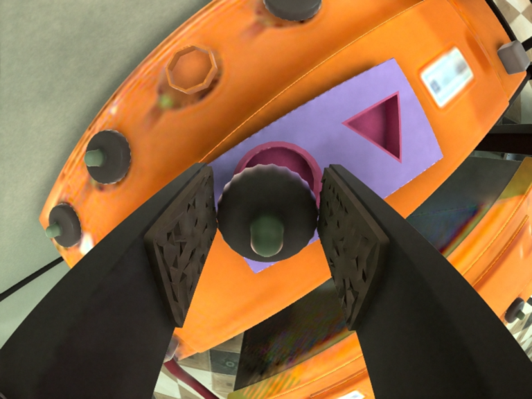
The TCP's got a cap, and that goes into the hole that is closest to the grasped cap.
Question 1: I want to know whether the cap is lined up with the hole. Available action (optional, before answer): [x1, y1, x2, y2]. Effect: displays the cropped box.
[190, 100, 350, 260]
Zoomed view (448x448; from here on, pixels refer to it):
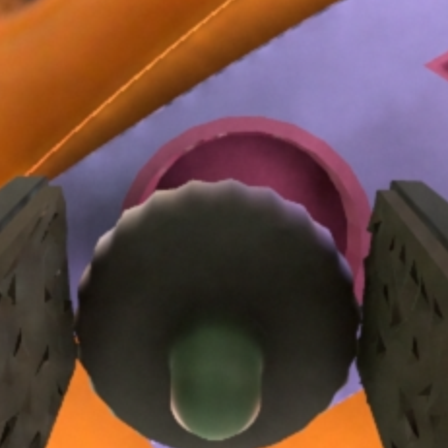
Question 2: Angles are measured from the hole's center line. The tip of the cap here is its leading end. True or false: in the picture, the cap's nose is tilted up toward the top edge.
True
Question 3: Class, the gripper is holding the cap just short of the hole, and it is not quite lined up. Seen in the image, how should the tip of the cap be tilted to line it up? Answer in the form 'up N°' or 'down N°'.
down 11°
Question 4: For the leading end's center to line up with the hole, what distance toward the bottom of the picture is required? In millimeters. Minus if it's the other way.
-4.6
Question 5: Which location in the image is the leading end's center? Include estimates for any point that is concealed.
x=217, y=309
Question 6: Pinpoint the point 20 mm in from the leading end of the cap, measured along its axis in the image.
x=215, y=391
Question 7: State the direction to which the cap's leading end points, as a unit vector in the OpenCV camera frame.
[0.02, -0.39, 0.92]
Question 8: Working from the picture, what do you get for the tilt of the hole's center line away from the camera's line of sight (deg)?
9 degrees
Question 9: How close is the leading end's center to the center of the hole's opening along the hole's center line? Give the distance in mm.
Hard to tell from nearly end-on: probably 18 to 30 mm. A side view would settle it.
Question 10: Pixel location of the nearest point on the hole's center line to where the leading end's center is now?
x=247, y=275
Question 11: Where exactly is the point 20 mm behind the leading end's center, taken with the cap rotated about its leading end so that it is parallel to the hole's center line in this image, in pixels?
x=210, y=357
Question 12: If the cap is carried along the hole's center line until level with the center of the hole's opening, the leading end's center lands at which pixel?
x=222, y=275
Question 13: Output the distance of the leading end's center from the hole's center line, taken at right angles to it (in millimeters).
6.1 mm
